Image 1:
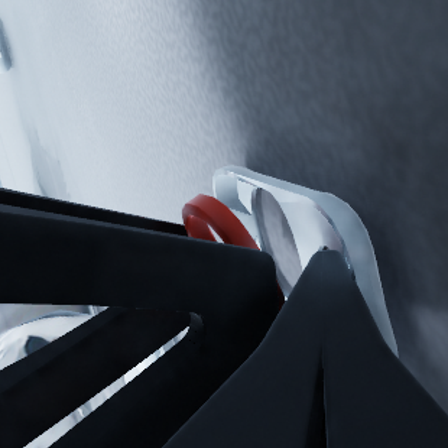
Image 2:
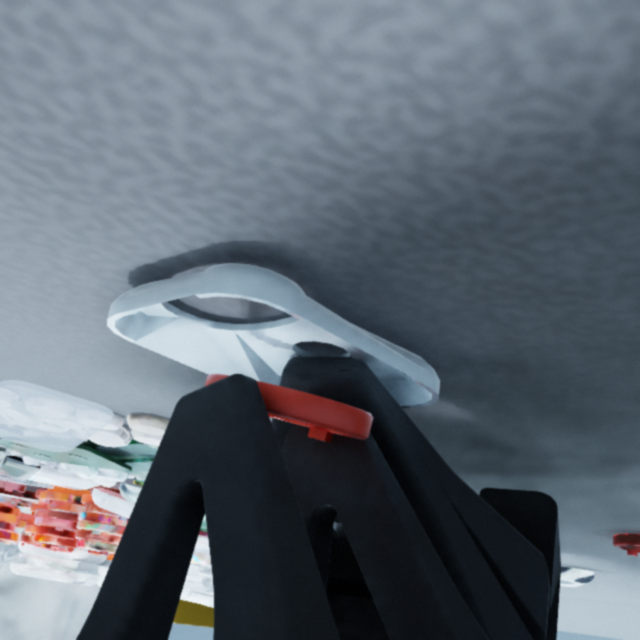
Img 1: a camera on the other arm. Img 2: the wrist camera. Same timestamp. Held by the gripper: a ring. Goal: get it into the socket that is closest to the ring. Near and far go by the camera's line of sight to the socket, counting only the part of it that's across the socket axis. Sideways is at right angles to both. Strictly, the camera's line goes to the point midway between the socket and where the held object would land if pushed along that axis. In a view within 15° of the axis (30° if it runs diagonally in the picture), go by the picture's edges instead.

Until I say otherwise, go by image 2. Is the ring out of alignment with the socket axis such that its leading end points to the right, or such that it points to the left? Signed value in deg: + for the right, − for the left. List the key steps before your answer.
Leading end at (289, 393)
10 mm back along its center line: (272, 456)
If it were straight, that would be at (278, 457)
The difference has a component of 6.5 px to the left
At about 6.57 px/mm, that's 6.5 / 6.57 = 1.0 mm
Its rear end leans asin(1.0 / 10) = 6° that way, so its leading end points to the right
=> +6
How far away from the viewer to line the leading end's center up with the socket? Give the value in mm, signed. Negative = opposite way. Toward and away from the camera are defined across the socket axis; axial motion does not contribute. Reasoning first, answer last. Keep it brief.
Image 2: leading end at (289, 393), socket at (281, 362)
Image 1: leading end at (242, 258), socket at (284, 271)
Let g be the gap along the axis, d the offset away from image 2's camera, and s the offset to the right in image 2
s ≈ 2.0 mm
In image 2 it looks 4.6 mm out along the axis: 0.95 g + 0.3 d = 4.6
In image 1 it looks -5.5 mm across the axis (down is positive): 0.95 d - 0.32 s = -5.5
Solving: g = 6.5 mm, d = -5.1 mm
=> +5.1
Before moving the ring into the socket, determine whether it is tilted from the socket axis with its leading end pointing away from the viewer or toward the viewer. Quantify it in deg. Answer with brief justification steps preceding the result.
If it were straight, the ring would be seen about 75° from end-on
It's seen about 87° from end-on
Its rear end leans 87 - 75 = 12° away from the viewer, so its leading end points toward the viewer
=> Toward, 12 degrees
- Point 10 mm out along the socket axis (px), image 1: (237, 296)
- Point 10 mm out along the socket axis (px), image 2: (271, 421)
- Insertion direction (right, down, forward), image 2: [0.14, -0.92, 0.36]
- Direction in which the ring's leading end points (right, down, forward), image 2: [0.26, -0.95, 0.16]
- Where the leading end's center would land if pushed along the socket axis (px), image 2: (295, 354)
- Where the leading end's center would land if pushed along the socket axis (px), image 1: (273, 243)
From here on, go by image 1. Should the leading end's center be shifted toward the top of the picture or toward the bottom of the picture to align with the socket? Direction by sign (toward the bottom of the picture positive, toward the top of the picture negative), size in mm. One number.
+5.5
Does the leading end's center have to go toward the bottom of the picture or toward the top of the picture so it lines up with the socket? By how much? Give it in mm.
Down, 5.5 mm
